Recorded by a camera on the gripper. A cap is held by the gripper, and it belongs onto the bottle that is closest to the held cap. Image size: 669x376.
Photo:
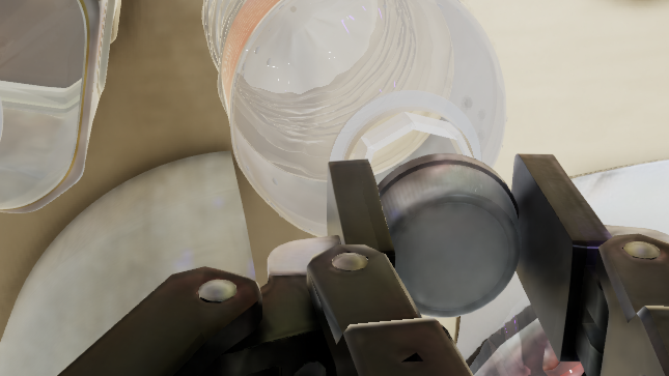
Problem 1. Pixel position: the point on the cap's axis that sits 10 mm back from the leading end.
(449,253)

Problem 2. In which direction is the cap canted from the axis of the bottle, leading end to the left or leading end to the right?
right

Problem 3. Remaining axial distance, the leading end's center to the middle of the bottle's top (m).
0.0043 m

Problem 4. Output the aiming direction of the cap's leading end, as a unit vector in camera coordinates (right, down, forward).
[-0.08, -0.42, 0.91]

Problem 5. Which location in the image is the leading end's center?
(439,227)

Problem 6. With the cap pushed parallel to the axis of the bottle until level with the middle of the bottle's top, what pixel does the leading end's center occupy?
(433,218)

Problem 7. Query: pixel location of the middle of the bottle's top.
(417,184)

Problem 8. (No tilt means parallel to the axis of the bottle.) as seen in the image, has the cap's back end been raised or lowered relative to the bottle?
it's been lowered.

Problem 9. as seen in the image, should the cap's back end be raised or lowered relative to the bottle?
it should be raised.

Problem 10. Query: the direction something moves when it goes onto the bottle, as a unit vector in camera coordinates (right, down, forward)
[-0.17, -0.35, 0.92]

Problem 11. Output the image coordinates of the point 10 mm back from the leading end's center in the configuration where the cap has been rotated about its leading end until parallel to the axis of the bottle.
(454,249)

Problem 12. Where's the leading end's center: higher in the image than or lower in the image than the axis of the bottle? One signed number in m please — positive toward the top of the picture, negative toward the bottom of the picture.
-0.0071

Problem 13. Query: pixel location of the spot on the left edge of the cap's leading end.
(358,229)
